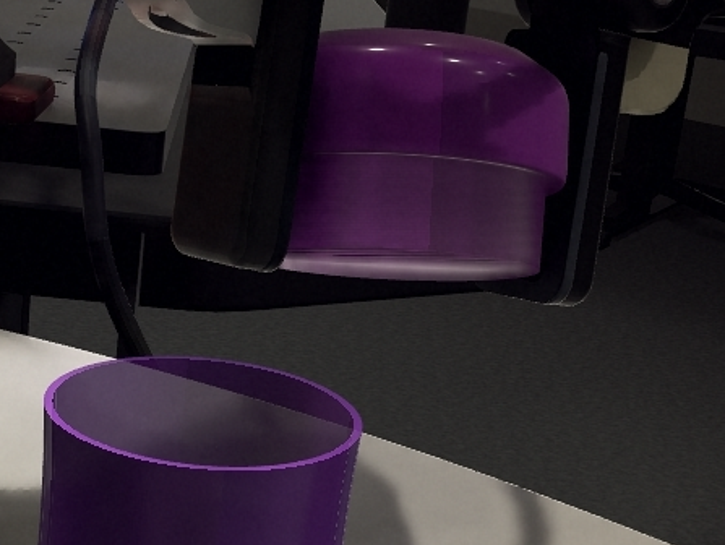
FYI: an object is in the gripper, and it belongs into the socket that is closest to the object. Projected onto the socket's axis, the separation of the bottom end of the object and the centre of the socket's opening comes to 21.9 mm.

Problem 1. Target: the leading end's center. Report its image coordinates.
[392, 264]

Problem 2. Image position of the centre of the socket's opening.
[204, 408]

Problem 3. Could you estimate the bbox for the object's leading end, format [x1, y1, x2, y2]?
[245, 246, 539, 280]

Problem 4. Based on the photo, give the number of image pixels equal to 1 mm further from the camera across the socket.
2.6

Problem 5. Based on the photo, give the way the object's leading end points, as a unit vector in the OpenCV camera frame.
[-0.05, 1.00, -0.04]

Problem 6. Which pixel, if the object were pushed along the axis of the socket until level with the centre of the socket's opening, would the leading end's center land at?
[372, 415]

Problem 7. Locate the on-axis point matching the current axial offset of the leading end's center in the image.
[219, 254]

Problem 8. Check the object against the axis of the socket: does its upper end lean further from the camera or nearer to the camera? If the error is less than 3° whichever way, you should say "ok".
Further

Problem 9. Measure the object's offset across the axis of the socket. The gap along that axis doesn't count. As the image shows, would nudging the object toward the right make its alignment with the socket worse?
Yes

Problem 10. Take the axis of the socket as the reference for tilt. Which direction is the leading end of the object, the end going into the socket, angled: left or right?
right

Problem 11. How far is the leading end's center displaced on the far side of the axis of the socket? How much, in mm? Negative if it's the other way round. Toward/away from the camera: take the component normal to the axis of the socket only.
4.9
